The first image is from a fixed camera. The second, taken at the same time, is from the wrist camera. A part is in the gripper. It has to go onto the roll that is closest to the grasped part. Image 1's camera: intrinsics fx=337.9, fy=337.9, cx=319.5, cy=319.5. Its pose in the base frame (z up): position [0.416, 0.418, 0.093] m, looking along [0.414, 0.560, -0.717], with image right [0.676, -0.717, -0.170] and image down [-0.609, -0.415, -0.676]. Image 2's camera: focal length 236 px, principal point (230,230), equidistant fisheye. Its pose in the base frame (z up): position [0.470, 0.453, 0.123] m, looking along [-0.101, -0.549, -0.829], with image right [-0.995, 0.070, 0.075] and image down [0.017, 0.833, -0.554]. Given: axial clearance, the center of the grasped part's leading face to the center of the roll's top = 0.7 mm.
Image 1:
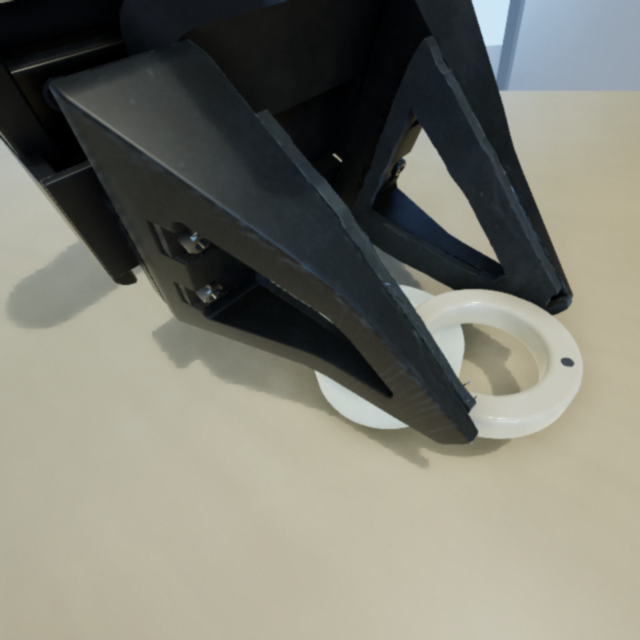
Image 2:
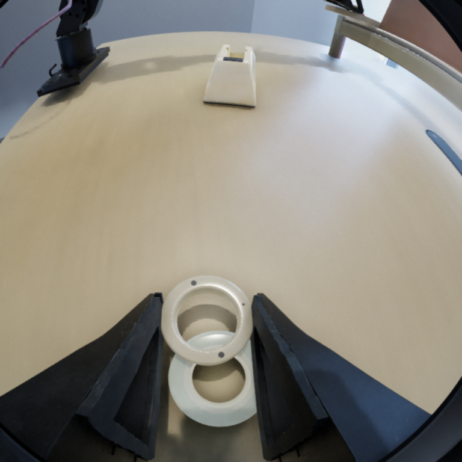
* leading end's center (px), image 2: (207,321)
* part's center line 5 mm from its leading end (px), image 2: (206,319)
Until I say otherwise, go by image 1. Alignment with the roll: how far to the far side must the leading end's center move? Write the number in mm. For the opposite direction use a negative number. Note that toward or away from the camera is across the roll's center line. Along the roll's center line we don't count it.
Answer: 8.1
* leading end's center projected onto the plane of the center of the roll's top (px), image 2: (207,322)
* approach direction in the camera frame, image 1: [0.17, 0.68, 0.72]
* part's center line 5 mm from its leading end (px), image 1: (481,352)
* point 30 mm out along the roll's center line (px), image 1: (378,244)
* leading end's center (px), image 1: (477,364)
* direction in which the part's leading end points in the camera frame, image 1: [0.16, 0.67, 0.72]
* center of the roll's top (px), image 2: (220,379)
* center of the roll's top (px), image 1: (382,332)
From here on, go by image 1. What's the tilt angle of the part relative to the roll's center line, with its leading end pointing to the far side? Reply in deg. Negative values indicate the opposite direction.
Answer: 0
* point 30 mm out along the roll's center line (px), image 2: (223,382)
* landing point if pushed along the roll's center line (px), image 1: (477,366)
